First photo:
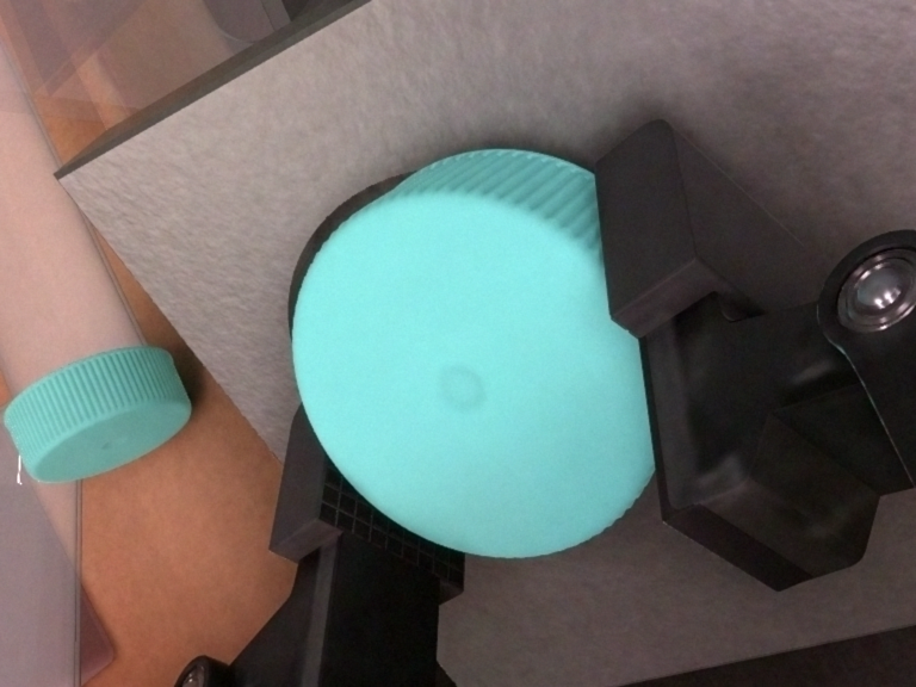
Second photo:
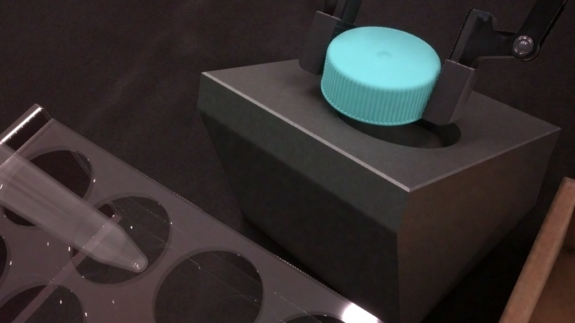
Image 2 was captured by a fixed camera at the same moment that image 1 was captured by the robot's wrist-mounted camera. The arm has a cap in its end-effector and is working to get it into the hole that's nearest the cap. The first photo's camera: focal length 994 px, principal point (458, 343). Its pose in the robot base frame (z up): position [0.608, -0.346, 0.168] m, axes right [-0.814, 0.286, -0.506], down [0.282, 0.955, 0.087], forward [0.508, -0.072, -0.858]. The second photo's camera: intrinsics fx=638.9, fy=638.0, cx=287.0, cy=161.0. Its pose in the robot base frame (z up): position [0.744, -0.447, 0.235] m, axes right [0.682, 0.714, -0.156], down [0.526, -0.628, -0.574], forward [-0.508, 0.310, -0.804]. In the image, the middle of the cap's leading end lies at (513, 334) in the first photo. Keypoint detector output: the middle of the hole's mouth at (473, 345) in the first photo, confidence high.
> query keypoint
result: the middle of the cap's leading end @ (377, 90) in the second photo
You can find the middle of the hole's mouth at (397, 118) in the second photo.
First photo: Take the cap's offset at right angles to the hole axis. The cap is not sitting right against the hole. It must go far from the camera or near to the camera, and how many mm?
Far from the camera, by 7 mm.
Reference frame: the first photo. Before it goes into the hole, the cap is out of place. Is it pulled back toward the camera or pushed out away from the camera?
Pulled back
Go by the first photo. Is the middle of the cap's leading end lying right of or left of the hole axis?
right
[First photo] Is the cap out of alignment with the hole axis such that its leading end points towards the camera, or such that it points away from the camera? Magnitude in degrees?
away, 7°
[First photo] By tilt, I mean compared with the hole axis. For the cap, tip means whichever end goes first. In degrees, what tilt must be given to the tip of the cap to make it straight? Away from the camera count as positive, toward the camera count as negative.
-7°
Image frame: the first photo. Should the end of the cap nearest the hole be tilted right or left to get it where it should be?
left
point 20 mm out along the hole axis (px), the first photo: (436, 471)
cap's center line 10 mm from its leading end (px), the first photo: (473, 376)
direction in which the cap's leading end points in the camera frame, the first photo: [0.40, -0.37, 0.84]
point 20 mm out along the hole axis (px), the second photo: (414, 57)
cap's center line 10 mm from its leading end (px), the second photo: (382, 62)
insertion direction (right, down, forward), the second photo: [-0.17, 0.88, 0.45]
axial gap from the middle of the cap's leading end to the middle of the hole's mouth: 7 mm
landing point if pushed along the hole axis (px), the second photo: (372, 110)
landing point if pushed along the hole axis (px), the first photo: (522, 295)
